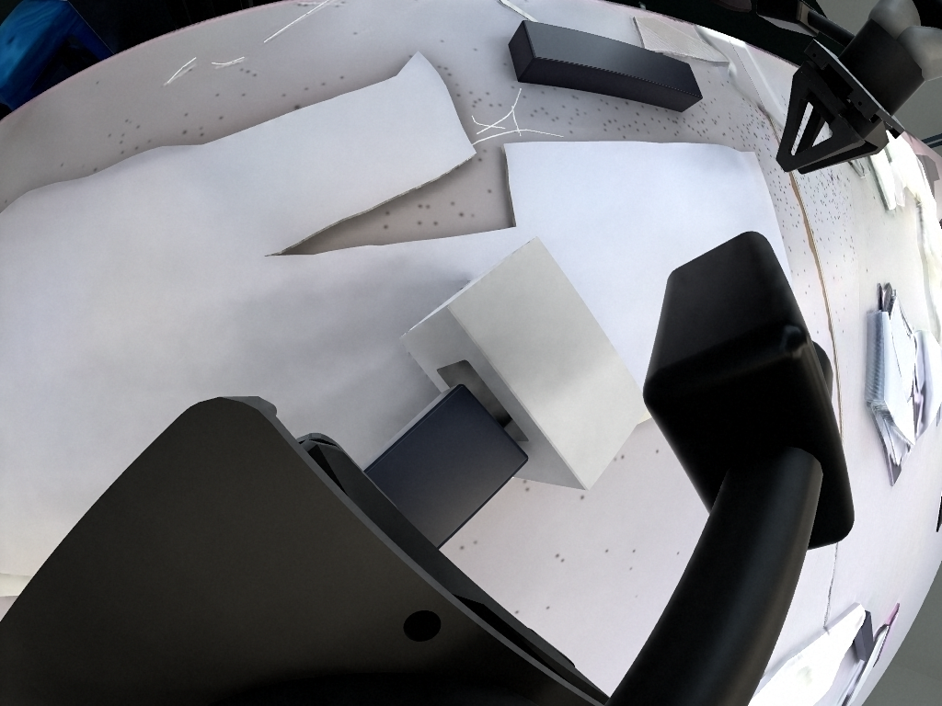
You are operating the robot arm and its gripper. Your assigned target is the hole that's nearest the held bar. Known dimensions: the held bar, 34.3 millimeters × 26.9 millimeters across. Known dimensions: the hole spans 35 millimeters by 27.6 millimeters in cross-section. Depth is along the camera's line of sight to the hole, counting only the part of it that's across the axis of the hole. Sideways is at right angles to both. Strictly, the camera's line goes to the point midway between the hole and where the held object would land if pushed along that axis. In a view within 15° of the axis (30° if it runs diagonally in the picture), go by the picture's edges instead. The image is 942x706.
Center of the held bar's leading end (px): (485, 421)
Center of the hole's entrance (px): (480, 403)
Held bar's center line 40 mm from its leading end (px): (401, 501)
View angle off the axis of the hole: 69 deg
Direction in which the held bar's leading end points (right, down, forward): [0.71, -0.63, 0.32]
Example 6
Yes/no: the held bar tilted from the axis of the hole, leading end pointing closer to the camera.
Yes
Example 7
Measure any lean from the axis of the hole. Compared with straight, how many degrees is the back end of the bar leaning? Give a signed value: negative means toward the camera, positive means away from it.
+7°
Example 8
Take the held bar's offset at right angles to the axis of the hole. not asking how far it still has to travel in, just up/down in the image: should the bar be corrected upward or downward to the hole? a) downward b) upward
b
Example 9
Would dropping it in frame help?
No
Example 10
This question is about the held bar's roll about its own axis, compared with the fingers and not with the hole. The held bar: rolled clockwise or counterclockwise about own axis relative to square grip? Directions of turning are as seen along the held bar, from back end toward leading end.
Counterclockwise
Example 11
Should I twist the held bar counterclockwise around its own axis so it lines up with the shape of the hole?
No
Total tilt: 7 deg
